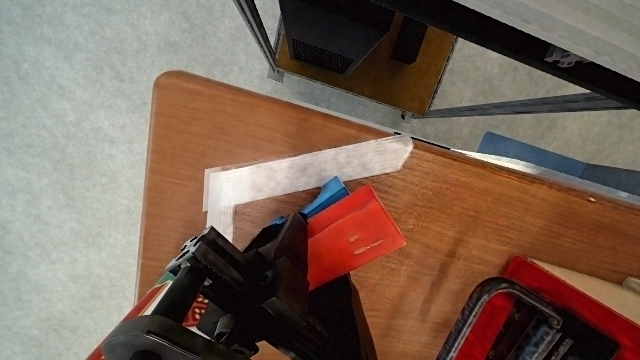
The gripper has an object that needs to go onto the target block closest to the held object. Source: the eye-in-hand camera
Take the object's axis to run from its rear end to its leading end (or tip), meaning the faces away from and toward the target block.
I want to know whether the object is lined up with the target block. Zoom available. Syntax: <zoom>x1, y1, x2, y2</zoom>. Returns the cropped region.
<zoom>190, 110, 440, 360</zoom>
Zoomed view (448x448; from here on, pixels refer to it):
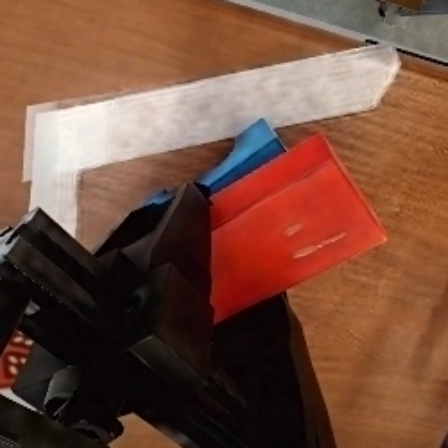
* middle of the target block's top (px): (226, 225)
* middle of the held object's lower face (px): (213, 243)
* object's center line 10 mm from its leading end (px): (211, 269)
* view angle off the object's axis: 42.5°
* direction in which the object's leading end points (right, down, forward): [0.00, -0.42, 0.91]
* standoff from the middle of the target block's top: 0.010 m
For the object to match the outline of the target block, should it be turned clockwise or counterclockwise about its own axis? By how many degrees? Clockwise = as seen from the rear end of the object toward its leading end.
0.7° counterclockwise
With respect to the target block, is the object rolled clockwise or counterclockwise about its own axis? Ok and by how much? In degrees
0.7° clockwise
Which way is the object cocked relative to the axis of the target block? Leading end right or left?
right
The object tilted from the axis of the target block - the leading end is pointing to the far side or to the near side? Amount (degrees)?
10.0° to the near side
